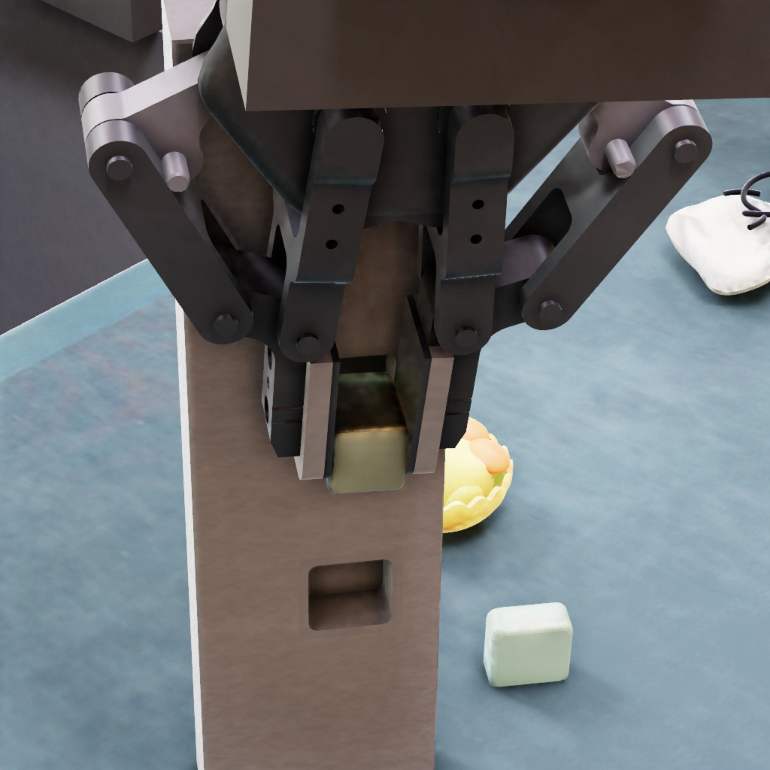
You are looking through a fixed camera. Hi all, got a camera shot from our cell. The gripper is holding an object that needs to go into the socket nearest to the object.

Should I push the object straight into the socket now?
Not yet. Roll the object 2.9 degrees anticlockwise, as seen from its back end. Then push it straight in.

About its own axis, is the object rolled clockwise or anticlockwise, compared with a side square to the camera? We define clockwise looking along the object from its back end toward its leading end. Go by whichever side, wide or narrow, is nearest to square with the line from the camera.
Clockwise
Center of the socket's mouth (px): (351, 394)
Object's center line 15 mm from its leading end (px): (362, 441)
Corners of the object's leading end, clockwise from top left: (315, 373), (392, 369), (387, 431), (312, 435)
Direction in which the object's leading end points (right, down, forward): [-0.18, -0.58, 0.80]
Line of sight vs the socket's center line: 36.5 degrees

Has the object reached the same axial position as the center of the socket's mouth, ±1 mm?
No
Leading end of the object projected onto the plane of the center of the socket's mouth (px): (350, 396)
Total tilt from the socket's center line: 0.8 degrees
